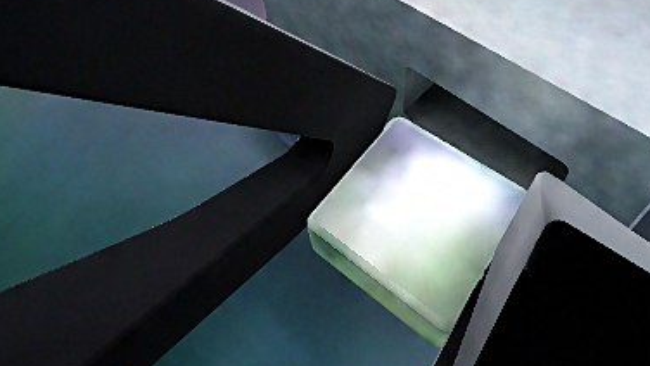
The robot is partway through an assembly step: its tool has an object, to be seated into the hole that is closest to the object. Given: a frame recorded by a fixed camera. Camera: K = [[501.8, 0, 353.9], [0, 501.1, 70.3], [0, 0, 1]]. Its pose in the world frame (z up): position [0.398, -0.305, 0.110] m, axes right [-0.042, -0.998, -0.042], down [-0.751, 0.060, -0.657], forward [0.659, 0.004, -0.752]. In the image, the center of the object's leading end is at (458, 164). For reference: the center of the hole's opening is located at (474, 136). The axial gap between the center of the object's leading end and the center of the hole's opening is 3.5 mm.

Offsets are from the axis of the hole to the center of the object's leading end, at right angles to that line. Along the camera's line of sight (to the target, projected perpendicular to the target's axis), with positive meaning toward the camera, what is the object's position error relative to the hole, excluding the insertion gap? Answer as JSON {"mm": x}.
{"mm": -4}
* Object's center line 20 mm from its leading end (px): (385, 264)

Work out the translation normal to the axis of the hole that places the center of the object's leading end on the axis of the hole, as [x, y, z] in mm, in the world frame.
[0.0, 0.0, 4.2]
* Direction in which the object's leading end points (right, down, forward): [0.62, -0.60, 0.51]

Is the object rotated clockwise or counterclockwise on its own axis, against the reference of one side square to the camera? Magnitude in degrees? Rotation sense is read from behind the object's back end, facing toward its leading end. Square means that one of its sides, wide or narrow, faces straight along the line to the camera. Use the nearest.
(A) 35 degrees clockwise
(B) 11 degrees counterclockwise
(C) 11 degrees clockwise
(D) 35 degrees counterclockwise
B
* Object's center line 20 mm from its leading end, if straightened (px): (375, 257)

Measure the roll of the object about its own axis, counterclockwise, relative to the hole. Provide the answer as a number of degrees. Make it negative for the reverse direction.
-1
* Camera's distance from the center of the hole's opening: 8.1 cm

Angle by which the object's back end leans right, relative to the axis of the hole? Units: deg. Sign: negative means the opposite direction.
5

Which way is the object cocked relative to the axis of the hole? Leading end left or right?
Left
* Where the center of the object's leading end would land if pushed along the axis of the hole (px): (471, 150)

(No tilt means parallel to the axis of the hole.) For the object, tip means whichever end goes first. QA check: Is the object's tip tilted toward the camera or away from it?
The tip is tilted 2° away from the camera.

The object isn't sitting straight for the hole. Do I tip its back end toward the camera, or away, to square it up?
Away

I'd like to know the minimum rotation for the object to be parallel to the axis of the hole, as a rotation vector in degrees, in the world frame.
[0, 0, -5]
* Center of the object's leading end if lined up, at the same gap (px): (461, 150)
